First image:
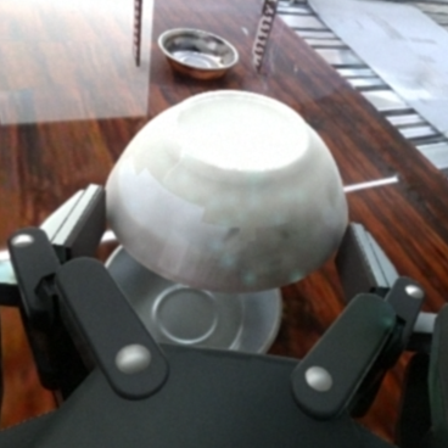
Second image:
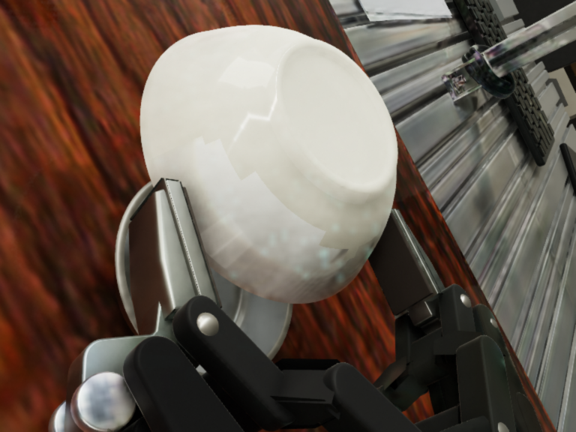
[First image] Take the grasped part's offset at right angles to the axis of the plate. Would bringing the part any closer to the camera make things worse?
No

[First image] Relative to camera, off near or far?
Far

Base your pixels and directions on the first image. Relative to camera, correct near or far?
Near

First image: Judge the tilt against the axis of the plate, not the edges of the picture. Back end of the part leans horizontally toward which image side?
Left

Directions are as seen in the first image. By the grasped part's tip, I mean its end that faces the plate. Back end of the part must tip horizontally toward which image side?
Right

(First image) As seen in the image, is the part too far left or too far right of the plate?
Too far right

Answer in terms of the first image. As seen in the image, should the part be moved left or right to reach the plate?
Left

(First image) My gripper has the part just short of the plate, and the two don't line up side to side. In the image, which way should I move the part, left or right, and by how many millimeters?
Left, 4 mm
